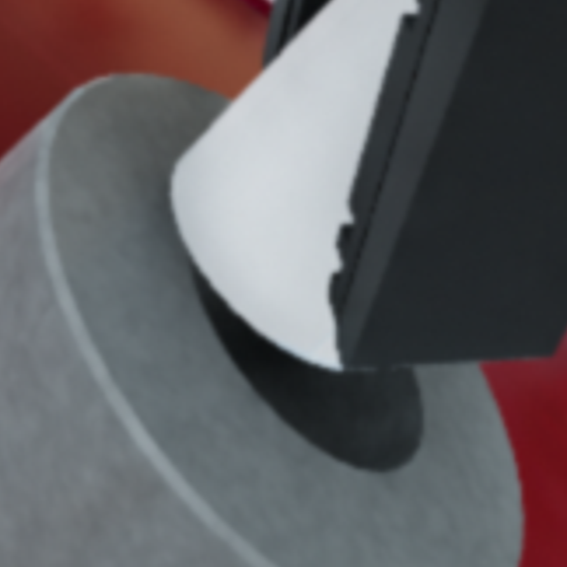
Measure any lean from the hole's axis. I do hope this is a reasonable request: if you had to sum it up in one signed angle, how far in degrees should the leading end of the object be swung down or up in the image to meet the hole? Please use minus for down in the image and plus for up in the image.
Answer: +4.5°
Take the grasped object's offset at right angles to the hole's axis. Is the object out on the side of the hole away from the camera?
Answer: Yes
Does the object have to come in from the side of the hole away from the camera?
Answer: Yes
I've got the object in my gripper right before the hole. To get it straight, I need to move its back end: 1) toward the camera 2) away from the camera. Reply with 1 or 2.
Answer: 2
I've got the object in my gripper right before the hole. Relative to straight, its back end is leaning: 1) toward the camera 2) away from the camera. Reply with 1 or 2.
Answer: 1
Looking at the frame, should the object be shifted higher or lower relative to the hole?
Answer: Lower
